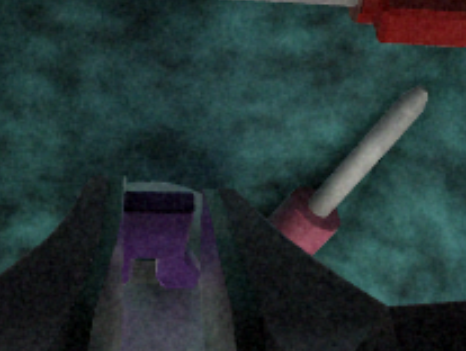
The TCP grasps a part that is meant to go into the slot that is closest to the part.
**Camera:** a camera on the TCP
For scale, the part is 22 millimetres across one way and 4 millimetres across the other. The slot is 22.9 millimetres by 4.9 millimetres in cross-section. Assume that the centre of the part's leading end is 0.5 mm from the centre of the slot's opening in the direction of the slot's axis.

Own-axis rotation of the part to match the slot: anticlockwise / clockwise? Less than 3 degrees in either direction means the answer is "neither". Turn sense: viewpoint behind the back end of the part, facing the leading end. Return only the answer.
neither
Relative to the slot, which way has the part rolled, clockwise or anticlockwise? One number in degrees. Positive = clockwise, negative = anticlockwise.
-1
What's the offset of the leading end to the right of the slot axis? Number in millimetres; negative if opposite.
-1.7
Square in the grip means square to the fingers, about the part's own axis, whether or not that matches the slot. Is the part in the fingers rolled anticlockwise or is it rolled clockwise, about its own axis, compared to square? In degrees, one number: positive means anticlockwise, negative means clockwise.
1
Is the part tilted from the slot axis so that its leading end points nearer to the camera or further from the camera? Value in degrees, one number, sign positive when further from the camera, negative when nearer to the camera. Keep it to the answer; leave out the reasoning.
-1
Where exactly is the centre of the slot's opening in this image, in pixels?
(152, 272)
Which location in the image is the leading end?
(142, 280)
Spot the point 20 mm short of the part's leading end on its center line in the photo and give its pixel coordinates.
(147, 241)
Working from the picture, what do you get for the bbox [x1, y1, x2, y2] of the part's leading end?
[88, 270, 197, 290]
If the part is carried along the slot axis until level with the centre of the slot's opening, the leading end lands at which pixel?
(142, 281)
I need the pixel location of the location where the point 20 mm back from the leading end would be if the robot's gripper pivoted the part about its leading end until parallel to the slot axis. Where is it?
(149, 243)
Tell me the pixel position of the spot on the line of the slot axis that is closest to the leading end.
(152, 271)
